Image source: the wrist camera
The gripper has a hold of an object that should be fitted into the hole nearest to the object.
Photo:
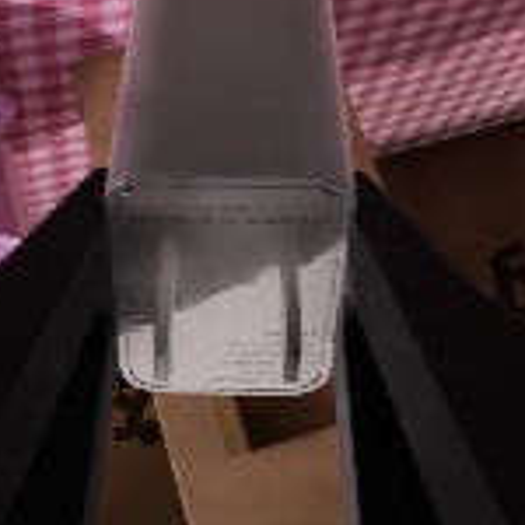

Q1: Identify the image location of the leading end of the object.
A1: [227, 267]
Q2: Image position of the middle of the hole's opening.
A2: [271, 304]
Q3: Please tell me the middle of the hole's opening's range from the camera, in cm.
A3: 17.2 cm
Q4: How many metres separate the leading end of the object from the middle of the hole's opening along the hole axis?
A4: Can't tell exactly from nearly end-on: about 0.0270 to 0.0450 m. A look from the side would help.
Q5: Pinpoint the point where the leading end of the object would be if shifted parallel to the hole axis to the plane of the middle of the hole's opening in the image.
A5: [261, 302]
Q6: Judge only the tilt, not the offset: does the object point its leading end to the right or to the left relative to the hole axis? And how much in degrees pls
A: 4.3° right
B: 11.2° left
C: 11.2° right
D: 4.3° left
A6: B
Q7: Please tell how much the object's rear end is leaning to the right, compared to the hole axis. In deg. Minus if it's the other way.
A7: +11.2
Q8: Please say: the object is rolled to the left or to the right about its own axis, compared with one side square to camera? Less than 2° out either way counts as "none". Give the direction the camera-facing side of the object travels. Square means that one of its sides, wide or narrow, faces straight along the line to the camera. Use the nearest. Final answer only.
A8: none
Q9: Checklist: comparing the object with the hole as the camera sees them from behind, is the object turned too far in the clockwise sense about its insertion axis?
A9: Yes
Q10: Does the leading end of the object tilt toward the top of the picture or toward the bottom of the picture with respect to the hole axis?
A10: Down
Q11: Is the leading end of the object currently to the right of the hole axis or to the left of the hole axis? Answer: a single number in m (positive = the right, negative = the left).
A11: -0.0016
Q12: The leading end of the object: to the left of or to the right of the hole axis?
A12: Left
